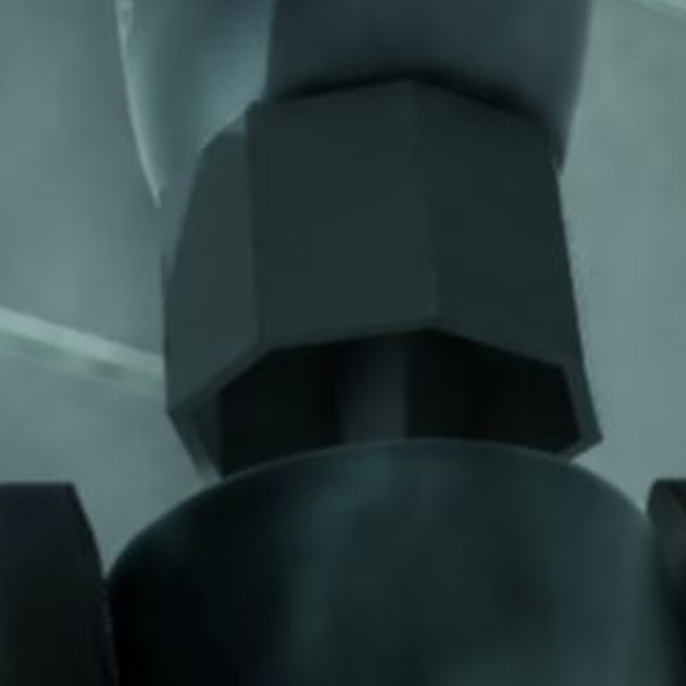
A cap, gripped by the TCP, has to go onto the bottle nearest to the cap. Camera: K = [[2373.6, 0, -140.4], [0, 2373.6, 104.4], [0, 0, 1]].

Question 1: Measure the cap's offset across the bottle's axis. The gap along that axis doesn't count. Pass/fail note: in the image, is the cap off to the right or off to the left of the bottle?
Off to the left
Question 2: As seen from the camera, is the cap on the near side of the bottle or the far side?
near
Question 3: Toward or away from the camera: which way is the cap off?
Toward the camera
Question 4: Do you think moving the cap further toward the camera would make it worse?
Yes
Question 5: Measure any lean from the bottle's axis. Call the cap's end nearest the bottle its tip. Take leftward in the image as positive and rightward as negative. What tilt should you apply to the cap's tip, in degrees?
-3°
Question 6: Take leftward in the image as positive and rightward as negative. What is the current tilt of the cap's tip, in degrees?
3°
